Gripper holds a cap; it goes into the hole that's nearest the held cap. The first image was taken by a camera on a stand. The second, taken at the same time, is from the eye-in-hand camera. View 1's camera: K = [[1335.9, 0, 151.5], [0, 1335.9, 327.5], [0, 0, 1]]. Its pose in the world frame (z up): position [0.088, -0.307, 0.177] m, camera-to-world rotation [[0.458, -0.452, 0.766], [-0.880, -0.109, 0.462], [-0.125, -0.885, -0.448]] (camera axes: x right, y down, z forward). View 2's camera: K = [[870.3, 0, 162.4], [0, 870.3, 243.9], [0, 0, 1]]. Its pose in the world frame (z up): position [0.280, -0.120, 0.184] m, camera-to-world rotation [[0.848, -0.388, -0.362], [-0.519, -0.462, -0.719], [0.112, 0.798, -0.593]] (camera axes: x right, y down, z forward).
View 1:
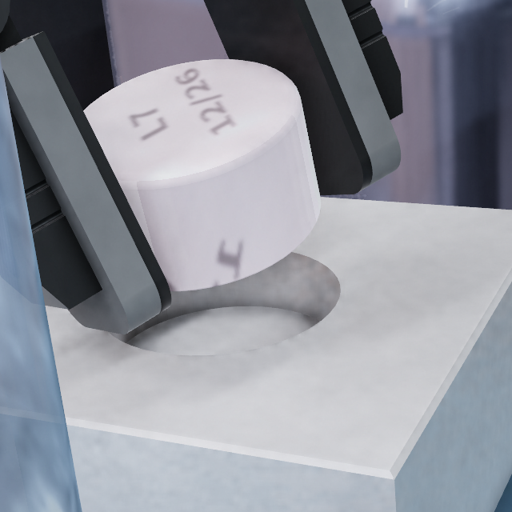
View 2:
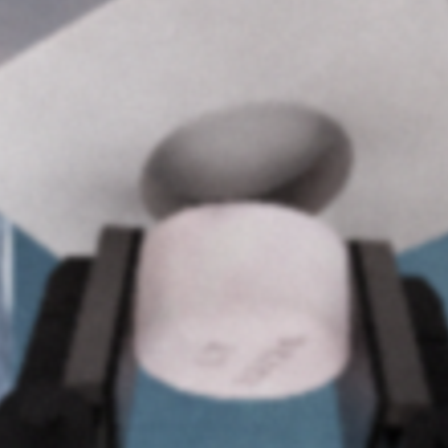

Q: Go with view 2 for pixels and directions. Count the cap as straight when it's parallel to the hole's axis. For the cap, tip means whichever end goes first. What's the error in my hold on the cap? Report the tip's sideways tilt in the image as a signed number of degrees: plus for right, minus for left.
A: 11.1°
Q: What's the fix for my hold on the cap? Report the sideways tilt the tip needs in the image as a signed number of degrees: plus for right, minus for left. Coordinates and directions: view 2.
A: -11.1°
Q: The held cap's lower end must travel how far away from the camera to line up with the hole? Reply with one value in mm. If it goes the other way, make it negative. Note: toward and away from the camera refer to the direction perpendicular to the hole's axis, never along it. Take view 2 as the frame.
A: -2.6
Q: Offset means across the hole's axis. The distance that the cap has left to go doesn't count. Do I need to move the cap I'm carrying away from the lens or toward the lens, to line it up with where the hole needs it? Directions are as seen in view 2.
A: I need to move it toward the lens.
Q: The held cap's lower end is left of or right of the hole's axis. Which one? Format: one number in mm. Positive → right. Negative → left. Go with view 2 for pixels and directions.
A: -3.2
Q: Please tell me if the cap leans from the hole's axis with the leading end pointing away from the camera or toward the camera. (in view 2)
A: Toward
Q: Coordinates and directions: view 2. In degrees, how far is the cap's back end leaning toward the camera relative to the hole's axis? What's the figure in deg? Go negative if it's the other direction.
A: -3.0
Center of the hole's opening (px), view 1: (218, 297)
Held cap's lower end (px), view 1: (205, 222)
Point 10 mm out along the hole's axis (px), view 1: (211, 234)
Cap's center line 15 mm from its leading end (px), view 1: (182, 128)
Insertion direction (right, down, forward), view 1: [0.13, 0.89, 0.45]
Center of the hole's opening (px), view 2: (246, 179)
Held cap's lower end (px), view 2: (242, 259)
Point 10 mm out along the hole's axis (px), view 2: (257, 227)
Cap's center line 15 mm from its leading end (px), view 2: (240, 346)
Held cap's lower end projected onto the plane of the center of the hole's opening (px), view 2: (229, 193)
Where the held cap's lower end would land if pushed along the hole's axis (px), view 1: (215, 309)
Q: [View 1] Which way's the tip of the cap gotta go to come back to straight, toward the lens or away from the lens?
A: Toward
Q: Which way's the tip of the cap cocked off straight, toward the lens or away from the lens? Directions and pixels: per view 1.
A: Away
